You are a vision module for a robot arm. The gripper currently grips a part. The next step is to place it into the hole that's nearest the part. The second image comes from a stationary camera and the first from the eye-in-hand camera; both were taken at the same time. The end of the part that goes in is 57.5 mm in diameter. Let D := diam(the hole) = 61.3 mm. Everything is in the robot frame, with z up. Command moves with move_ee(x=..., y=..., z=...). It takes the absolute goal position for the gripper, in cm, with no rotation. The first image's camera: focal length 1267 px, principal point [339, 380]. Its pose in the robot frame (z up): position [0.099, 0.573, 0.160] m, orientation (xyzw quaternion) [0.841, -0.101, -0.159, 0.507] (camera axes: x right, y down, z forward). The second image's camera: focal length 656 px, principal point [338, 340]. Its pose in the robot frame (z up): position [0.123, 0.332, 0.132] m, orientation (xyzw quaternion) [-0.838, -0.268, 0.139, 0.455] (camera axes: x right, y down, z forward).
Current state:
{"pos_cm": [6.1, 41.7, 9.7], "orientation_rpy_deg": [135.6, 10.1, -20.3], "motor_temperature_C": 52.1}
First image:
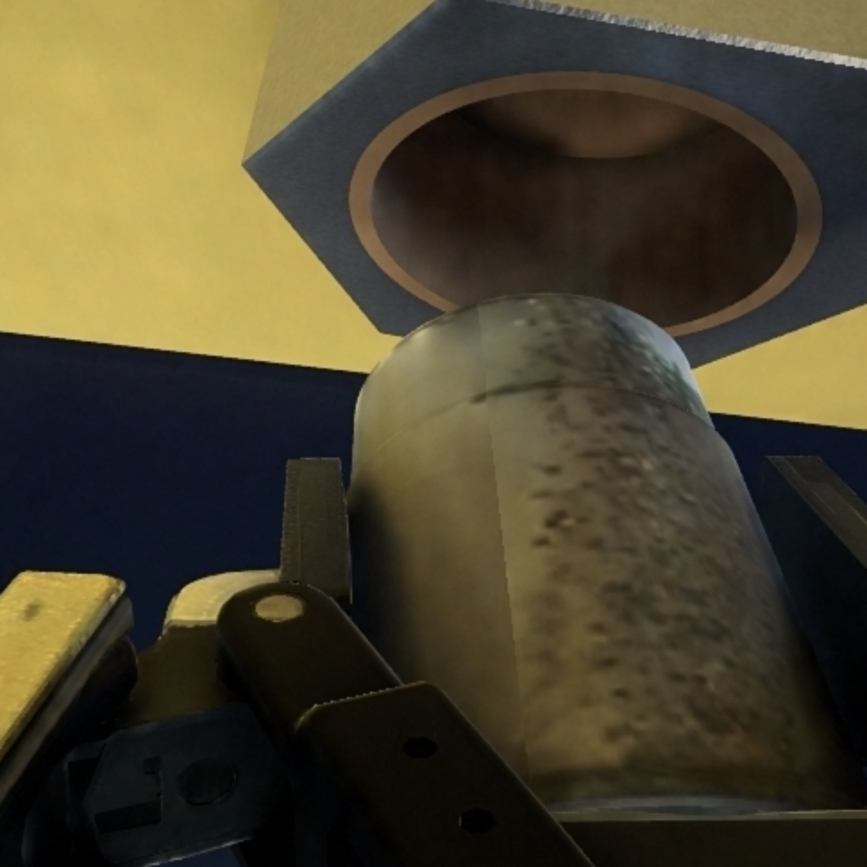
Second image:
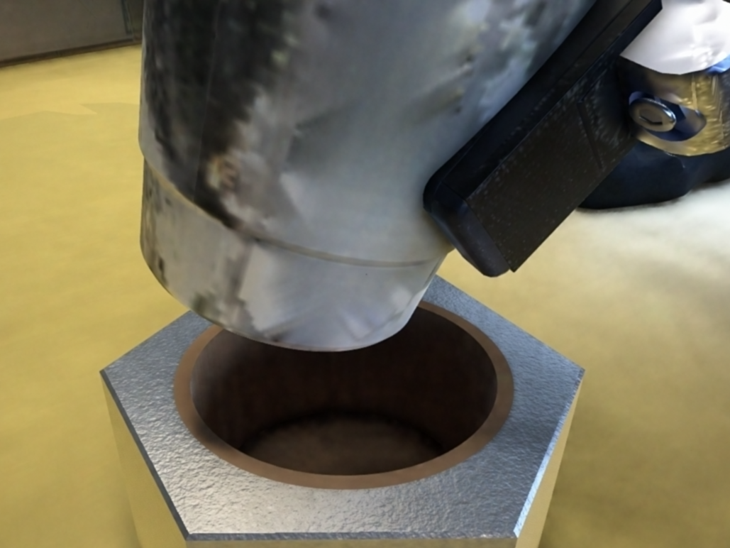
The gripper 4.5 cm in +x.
move_ee(x=10.6, y=41.7, z=9.7)

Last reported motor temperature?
52.1 C
